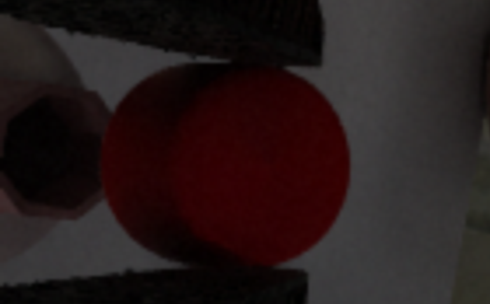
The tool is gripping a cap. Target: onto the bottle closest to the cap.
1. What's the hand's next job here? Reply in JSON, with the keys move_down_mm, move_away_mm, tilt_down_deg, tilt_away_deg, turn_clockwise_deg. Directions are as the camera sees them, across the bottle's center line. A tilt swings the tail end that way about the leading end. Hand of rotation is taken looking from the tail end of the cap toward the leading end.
{"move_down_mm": 1.1, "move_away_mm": 2.6, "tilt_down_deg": 4, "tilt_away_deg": 2, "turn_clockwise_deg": 0}

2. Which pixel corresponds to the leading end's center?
[192, 163]

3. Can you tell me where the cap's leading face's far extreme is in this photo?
[280, 177]

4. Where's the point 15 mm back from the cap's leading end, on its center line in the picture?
[267, 166]

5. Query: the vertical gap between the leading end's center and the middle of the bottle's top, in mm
33.6 mm

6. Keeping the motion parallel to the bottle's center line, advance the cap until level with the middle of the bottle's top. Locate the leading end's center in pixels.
[42, 141]
